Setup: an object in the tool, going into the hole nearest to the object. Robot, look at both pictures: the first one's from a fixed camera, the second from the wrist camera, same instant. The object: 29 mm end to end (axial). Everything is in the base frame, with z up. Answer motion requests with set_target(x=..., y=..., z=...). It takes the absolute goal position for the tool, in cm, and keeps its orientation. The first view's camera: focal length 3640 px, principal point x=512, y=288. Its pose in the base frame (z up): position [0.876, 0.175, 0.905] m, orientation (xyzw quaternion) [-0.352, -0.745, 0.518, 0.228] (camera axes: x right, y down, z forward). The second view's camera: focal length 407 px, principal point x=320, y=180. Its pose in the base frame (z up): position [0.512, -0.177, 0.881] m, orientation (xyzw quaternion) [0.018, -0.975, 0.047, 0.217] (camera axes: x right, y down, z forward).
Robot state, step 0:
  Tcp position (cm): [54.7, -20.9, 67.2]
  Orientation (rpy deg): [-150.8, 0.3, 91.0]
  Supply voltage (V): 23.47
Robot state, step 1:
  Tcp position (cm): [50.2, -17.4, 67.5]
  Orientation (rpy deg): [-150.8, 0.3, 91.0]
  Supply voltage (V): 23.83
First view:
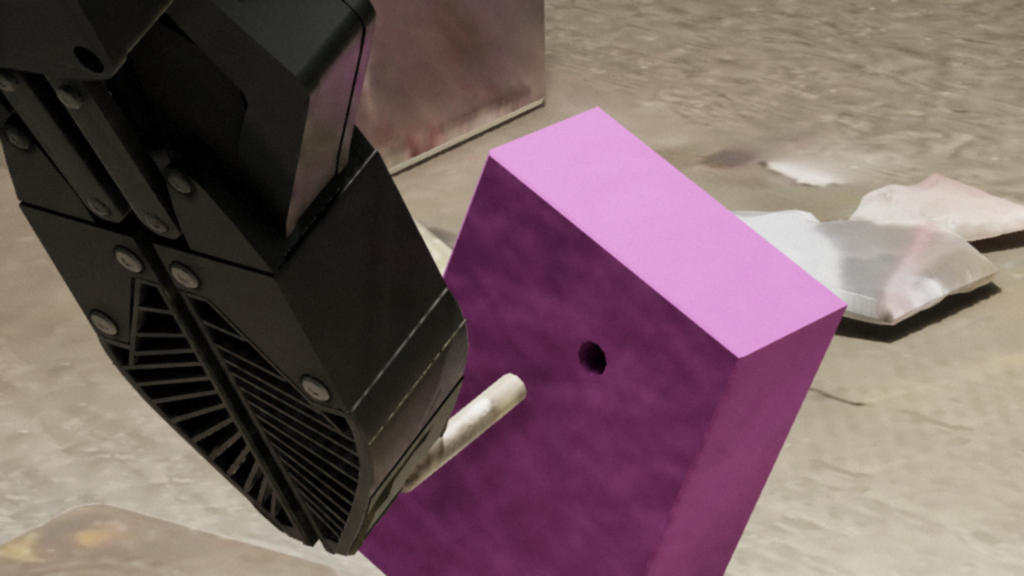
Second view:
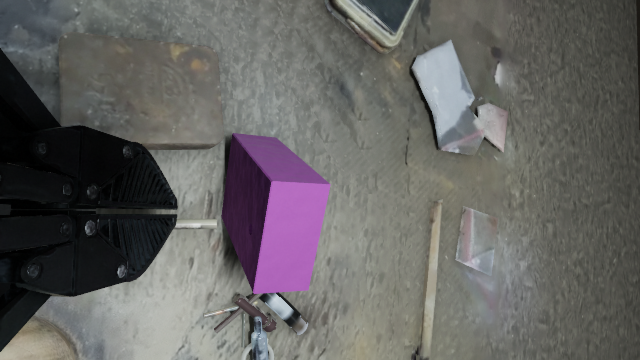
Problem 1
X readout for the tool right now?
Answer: 50.2 cm

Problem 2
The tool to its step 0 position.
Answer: set_target(x=54.7, y=-20.9, z=67.2)

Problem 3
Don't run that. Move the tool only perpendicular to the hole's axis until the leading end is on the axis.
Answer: set_target(x=50.2, y=-17.2, z=67.5)
